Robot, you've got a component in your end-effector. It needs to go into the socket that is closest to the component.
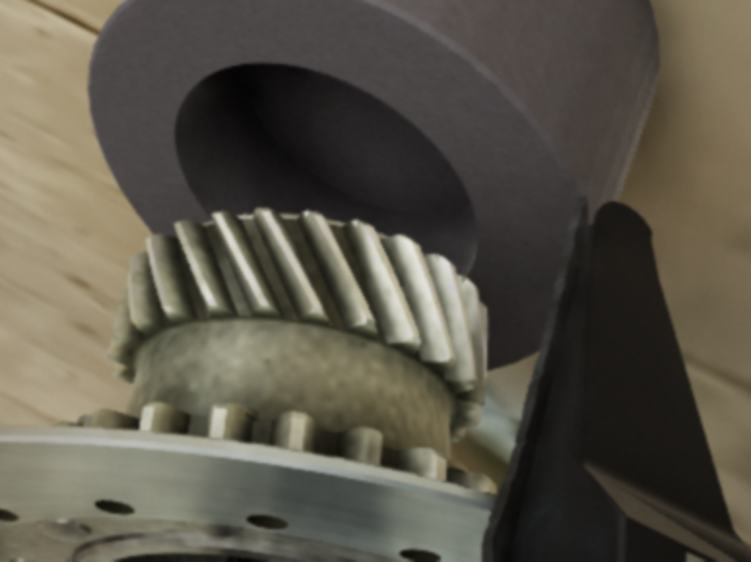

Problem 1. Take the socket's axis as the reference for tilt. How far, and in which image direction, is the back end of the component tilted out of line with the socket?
19° to the right

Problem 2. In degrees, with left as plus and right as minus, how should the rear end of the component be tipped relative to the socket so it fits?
+19°

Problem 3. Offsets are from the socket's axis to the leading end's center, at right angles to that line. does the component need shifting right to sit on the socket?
no

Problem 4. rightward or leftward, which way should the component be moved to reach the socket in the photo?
leftward

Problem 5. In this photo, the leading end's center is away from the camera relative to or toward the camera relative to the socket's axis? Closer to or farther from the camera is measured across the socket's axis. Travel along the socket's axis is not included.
toward

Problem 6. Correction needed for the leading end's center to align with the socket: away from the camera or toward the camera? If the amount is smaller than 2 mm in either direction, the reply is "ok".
away

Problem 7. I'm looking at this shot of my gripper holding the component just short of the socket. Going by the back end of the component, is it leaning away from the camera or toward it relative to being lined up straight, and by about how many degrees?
Away from the camera, 5°

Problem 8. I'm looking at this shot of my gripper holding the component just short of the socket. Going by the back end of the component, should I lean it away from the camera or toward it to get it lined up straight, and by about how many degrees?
Toward the camera, 5°

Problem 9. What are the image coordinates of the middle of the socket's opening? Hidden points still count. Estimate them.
[319, 193]

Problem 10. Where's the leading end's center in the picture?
[307, 290]

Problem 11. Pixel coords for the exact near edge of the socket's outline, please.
[373, 95]

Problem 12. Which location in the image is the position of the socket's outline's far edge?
[275, 273]

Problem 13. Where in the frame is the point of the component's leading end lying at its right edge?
[472, 331]

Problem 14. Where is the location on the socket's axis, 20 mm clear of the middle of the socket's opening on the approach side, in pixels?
[258, 294]

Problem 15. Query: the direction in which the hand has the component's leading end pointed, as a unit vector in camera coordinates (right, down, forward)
[0.14, -0.76, 0.63]

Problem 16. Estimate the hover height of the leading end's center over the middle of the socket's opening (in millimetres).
19 mm
